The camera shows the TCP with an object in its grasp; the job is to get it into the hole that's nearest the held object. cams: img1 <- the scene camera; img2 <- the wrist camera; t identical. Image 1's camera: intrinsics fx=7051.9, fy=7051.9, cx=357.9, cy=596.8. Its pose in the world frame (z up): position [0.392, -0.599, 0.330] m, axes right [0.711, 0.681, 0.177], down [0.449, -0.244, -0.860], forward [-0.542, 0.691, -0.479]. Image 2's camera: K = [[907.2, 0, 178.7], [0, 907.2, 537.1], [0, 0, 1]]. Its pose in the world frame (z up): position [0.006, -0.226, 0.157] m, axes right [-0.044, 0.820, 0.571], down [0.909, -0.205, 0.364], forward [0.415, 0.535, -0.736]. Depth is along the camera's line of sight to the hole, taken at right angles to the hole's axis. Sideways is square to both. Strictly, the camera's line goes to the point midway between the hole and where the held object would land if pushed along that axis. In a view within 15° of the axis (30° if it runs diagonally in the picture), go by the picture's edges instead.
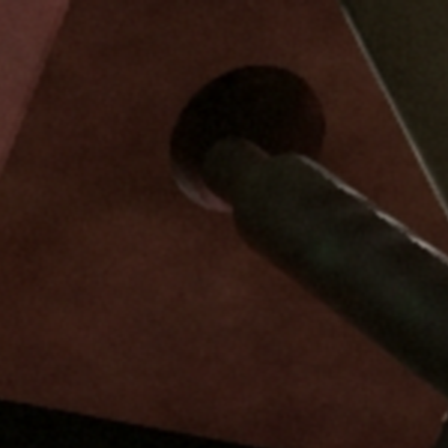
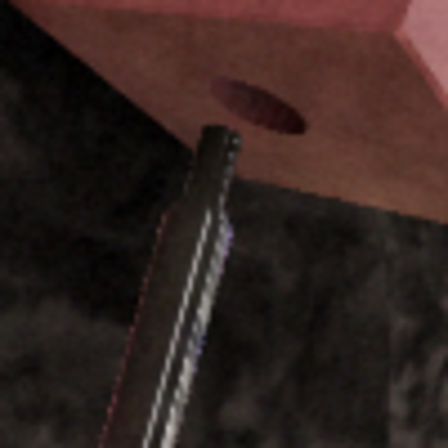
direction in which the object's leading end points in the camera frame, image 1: [-0.38, -0.32, 0.87]
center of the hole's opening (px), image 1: (247, 139)
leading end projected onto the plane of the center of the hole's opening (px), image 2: (239, 93)
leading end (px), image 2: (222, 135)
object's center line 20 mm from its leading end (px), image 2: (184, 272)
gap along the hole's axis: 6 mm
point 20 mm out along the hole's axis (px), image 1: (320, 238)
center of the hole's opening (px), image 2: (256, 107)
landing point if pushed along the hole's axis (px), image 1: (210, 138)
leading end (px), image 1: (231, 167)
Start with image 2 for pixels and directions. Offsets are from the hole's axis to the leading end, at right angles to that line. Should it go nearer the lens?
No
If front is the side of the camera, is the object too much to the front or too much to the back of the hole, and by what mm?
Too much to the front, 2 mm.
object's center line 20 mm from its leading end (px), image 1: (311, 226)
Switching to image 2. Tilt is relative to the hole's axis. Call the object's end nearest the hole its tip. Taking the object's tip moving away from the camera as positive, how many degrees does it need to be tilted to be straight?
-10°
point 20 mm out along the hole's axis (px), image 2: (201, 241)
